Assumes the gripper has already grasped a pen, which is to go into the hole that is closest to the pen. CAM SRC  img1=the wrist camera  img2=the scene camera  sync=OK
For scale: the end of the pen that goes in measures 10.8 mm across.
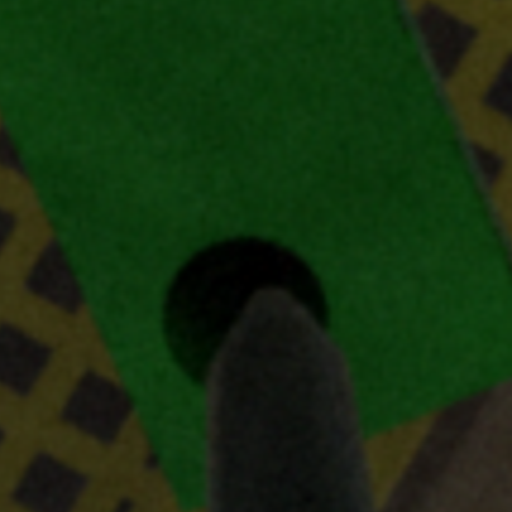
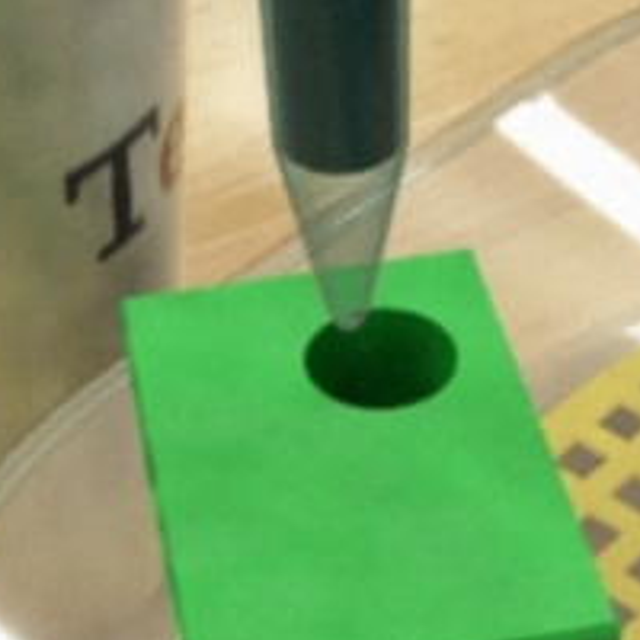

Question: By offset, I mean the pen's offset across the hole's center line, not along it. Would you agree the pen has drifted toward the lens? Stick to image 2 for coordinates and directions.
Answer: Yes
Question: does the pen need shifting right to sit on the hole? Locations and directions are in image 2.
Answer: yes
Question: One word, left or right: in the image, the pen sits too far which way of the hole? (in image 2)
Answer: left
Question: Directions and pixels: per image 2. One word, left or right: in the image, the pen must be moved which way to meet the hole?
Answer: right
